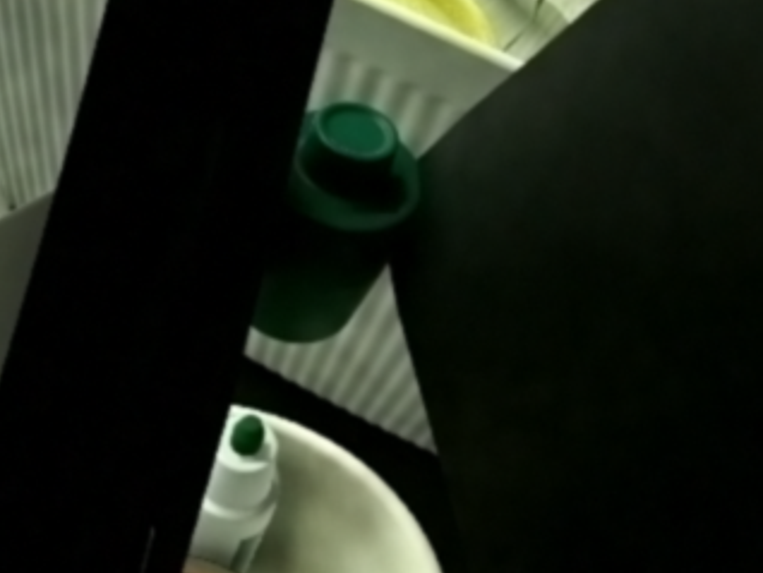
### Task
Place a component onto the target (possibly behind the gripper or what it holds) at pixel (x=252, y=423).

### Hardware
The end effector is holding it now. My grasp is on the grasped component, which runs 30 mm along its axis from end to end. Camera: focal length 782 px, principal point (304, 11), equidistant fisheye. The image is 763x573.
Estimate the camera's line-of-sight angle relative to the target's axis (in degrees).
25
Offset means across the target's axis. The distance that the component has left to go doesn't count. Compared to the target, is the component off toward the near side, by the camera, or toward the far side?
Toward the far side, 6.0 mm.
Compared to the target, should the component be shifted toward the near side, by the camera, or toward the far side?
Toward the near side, 6.0 mm.
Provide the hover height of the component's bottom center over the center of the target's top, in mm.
30.1
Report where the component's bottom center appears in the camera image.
(291, 291)
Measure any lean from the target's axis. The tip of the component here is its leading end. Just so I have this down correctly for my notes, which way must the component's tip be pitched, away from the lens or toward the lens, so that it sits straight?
Away
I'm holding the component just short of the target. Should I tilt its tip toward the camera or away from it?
Away from the camera.
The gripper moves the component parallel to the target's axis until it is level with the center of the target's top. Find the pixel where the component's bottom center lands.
(255, 389)
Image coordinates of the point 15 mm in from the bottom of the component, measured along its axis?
(320, 218)
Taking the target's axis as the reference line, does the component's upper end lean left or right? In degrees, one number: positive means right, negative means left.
1
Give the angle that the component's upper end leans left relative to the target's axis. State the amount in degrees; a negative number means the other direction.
-1
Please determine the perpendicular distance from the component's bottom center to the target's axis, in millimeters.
6.2
